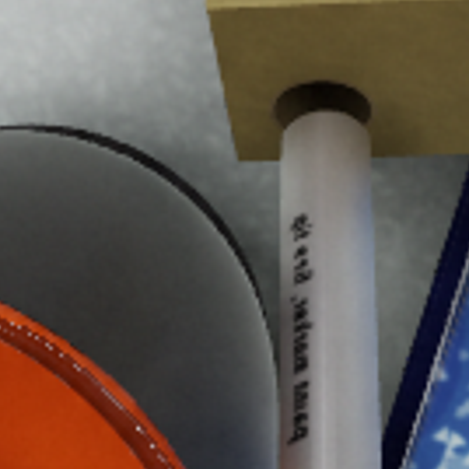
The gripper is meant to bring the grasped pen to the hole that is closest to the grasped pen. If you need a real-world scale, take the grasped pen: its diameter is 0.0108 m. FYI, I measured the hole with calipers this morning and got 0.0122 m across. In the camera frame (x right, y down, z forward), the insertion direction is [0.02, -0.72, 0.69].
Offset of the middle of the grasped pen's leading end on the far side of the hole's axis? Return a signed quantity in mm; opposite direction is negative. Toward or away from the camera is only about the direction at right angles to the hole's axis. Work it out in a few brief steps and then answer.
Leading end at [325, 134], hole at [322, 110]
Gap along the axis ≈ 3.4 mm
Pushed straight in, it lands at [325, 112]
Its miss has a component of 1.3 px farther from the camera
Scale that way ≈ 4.69 px/mm
Offset = 1.3 / 4.69 = 0.3 mm
So: 0.3

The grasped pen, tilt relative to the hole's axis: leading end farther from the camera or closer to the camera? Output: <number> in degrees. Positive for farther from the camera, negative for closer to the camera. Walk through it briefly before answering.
If it were straight, the grasped pen would be seen about 55° from end-on
It's seen about 49° from end-on
Its back end leans 55 - 49 = 6° closer to the camera, so its leading end points farther from the camera
So: 6

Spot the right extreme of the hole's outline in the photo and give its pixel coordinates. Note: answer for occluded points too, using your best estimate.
[371, 111]

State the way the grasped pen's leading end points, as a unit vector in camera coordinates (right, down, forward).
[0.01, -0.65, 0.76]
